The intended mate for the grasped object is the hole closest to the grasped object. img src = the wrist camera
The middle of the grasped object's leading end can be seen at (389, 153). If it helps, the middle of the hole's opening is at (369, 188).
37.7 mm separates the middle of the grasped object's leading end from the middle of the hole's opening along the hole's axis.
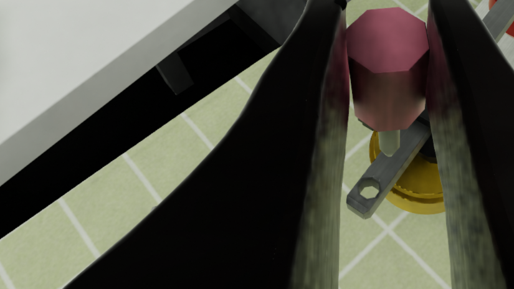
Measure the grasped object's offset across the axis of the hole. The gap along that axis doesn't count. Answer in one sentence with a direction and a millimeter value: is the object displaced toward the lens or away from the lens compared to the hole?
It is displaced 6.7 mm toward the lens.
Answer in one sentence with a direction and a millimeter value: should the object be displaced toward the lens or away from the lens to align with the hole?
It should be displaced 6.7 mm away from the lens.
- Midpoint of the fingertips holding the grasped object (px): (386, 19)
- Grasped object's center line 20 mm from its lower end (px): (388, 114)
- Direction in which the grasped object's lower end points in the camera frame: [0.02, 0.54, 0.84]
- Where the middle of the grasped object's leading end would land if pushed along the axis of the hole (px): (390, 206)
